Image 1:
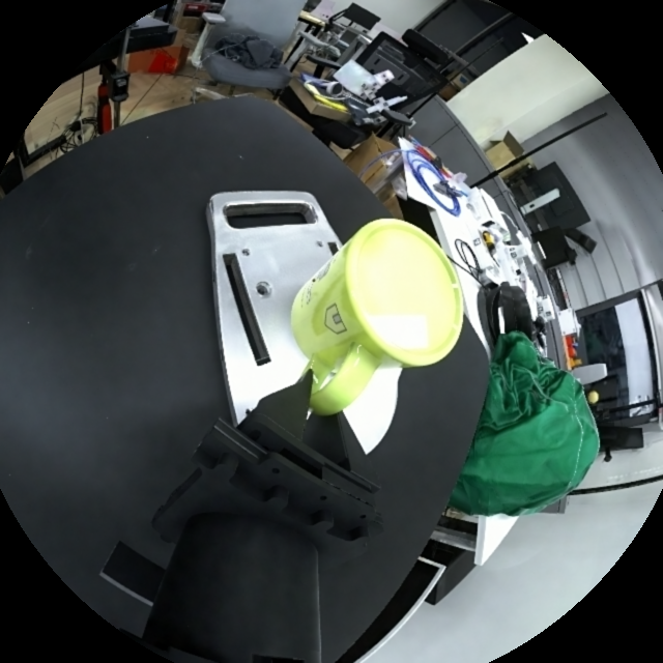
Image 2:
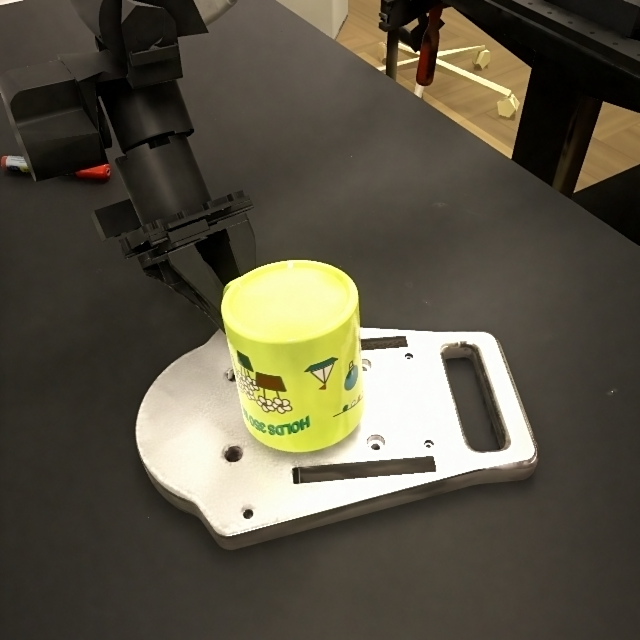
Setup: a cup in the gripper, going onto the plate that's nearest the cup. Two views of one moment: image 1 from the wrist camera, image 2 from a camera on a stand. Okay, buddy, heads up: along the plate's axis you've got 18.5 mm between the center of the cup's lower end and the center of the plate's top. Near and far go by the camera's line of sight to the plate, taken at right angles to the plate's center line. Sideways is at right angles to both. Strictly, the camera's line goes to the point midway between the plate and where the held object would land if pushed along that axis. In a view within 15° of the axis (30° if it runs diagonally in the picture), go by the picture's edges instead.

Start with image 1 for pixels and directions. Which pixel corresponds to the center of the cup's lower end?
[339, 322]
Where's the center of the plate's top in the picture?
[310, 312]
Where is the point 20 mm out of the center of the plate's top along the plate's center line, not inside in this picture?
[321, 304]
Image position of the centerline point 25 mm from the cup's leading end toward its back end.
[353, 315]
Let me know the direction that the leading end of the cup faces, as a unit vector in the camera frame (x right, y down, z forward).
[-0.40, 0.17, 0.90]
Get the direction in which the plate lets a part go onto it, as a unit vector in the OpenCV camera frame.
[-0.51, 0.25, 0.82]
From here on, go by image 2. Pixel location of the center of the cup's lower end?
[303, 405]
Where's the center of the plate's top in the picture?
[328, 404]
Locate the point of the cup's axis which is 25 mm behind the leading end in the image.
[300, 380]
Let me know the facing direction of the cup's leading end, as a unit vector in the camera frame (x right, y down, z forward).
[0.08, 0.78, 0.62]
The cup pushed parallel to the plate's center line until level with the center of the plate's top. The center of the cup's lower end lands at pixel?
[305, 420]
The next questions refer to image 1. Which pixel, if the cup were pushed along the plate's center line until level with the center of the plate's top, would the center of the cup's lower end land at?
[328, 327]
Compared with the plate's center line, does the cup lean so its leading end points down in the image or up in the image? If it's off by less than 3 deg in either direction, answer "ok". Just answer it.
ok
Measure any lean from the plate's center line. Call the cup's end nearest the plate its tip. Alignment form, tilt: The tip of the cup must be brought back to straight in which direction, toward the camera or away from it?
The tip must be brought back 9° toward the camera.
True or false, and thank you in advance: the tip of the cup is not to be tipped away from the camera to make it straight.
True
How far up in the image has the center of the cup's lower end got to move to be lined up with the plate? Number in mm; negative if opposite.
+20.1
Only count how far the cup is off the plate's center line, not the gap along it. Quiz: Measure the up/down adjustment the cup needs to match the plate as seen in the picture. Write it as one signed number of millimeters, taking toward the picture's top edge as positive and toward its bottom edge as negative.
+20.1 mm
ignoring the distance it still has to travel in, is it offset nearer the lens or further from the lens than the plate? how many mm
further from the lens, 8.0 mm
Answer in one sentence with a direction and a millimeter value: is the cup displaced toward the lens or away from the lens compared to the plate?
It is displaced 8.0 mm away from the lens.
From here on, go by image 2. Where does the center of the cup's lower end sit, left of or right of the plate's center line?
left
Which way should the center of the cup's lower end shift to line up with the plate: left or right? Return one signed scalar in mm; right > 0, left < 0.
+17.6
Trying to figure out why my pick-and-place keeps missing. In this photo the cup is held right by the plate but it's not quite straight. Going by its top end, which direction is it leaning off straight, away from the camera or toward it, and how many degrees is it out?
Away from the camera, 9°
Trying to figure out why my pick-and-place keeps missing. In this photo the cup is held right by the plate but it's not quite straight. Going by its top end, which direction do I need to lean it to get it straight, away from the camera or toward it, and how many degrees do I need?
Toward the camera, 9°
